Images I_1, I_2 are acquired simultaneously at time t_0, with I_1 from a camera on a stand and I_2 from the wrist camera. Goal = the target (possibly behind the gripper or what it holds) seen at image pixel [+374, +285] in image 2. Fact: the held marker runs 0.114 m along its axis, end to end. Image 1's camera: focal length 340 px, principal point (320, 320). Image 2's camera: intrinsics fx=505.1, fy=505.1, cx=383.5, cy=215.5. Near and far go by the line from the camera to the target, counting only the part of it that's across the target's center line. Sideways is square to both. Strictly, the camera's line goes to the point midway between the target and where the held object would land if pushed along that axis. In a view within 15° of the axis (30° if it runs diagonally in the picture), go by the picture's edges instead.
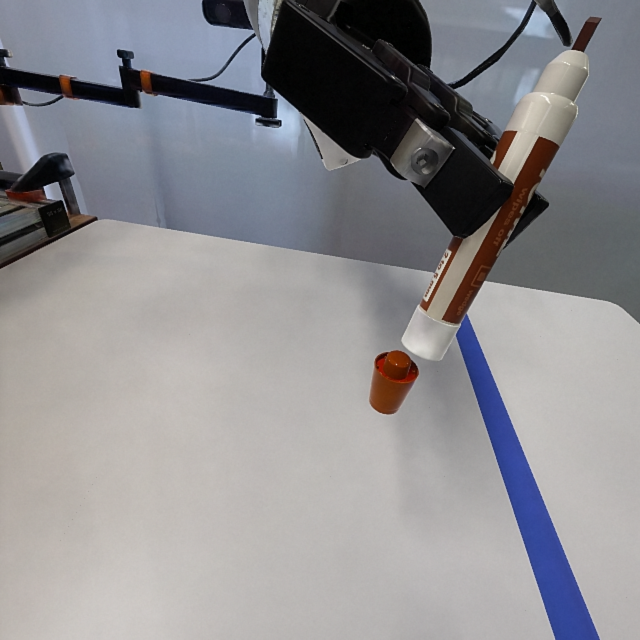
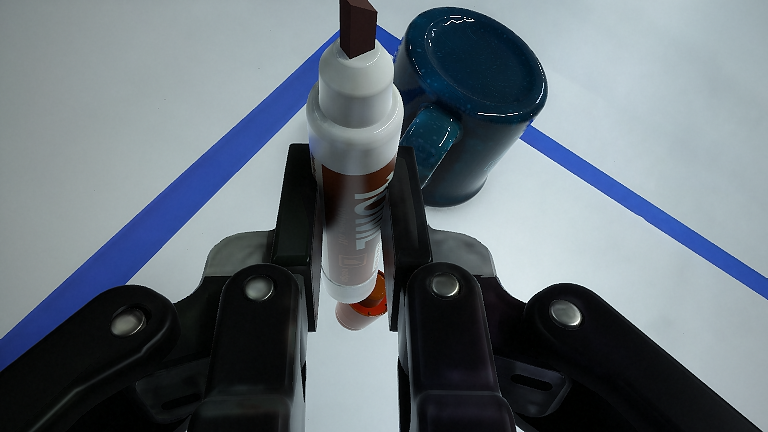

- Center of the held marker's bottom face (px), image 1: (421, 348)
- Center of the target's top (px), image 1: (399, 356)
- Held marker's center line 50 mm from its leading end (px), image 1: (481, 233)
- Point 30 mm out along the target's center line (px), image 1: (421, 295)
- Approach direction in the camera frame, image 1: [-0.12, 0.80, 0.58]
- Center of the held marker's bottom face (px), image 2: (349, 277)
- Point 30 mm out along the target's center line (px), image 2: (404, 246)
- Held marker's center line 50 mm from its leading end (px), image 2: (351, 209)
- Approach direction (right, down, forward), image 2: [-0.31, 0.50, 0.81]
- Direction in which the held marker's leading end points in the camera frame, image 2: [-0.07, 0.45, 0.89]
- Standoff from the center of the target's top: 0.0027 m
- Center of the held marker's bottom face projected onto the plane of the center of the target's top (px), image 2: (347, 281)
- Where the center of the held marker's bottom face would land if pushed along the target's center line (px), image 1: (419, 353)

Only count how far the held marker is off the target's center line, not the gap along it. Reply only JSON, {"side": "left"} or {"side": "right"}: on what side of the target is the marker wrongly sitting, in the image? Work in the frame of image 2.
{"side": "left"}

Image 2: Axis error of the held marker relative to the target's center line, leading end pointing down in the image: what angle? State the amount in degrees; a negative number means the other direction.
-5
